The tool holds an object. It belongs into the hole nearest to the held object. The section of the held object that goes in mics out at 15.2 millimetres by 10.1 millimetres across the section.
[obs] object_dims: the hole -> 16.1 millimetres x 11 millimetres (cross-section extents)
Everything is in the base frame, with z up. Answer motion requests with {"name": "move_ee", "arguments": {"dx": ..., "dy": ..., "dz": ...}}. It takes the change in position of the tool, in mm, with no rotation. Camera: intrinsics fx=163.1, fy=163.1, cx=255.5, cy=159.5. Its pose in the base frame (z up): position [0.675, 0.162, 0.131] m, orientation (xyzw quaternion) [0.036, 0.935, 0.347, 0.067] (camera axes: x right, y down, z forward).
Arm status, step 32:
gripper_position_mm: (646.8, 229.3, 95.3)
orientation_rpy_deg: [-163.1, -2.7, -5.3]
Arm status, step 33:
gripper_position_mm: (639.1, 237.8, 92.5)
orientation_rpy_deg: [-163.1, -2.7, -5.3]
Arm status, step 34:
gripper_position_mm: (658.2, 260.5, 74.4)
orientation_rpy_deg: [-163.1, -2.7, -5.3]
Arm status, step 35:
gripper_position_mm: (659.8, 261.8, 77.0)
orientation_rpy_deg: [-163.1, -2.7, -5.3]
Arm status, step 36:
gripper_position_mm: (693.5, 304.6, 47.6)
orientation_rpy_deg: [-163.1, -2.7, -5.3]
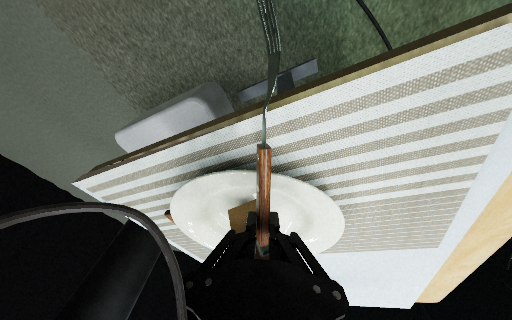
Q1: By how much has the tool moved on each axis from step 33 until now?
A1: (54.4, 66.8, -44.9)

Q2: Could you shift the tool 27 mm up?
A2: {"name": "move_ee", "arguments": {"dx": 0.0, "dy": 0.0, "dz": 27.0}}

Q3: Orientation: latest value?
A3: [-163.1, -2.7, -5.3]

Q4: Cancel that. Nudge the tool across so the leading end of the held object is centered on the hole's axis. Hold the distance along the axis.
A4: {"name": "move_ee", "arguments": {"dx": -0.5, "dy": -0.1, "dz": 2.6}}
